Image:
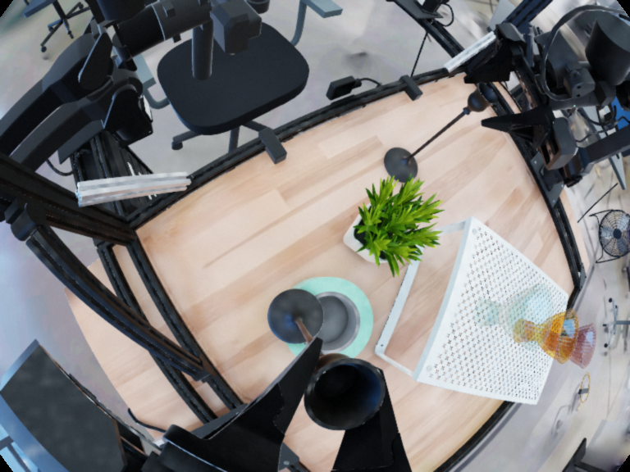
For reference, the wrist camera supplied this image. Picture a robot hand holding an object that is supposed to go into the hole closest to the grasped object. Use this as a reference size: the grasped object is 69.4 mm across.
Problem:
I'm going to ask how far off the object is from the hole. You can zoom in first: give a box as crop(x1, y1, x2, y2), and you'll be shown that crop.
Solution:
crop(190, 220, 410, 440)
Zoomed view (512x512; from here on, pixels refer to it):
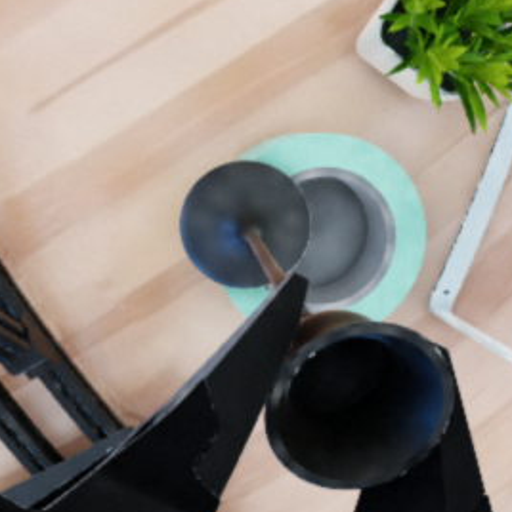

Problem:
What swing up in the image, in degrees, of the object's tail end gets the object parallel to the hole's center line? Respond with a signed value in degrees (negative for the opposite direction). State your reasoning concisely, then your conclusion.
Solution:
Leading end at [245, 224]
50 mm back along its center line: [254, 240]
If it were straight, that would be at [258, 241]
The difference has a component of 0.5 px up in the image
At about 2.15 px/mm, that's 0.5 / 2.15 = 0.2 mm
Its tail end leans asin(0.2 / 50) = 0° that way
Answer: 0

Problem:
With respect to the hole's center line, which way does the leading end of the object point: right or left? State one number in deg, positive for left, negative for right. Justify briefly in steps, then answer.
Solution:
Leading end at [245, 224]
50 mm back along its center line: [254, 240]
If it were straight, that would be at [258, 241]
The difference has a component of 3.1 px left
At about 2.21 px/mm, that's 3.1 / 2.21 = 1.4 mm
Its tail end leans asin(1.4 / 50) = 2° that way, so its leading end points right
Answer: -2

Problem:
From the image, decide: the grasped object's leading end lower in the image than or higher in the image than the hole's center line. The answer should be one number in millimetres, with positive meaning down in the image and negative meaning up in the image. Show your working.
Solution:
Leading end at [245, 224], hole at [324, 241]
Gap along the axis ≈ 2.8 mm
Pushed straight in, it lands at [244, 223]
Its miss has a component of 19.8 px up in the image
Scale that way ≈ 1.8 px/mm
Offset = 19.8 / 1.8 = 11.0 mm
Answer: -11.0

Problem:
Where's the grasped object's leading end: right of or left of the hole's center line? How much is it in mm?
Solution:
43.6 mm left

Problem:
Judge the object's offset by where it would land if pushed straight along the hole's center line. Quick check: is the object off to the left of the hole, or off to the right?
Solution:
It's off to the left.

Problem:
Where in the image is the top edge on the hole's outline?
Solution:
[324, 176]

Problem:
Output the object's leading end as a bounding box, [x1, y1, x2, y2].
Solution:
[179, 160, 309, 287]

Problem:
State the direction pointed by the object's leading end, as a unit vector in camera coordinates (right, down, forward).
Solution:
[-0.16, 0.16, 0.98]

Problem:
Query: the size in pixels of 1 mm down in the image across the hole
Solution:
1.8

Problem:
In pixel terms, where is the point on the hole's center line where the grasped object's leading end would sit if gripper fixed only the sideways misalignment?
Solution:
[325, 242]
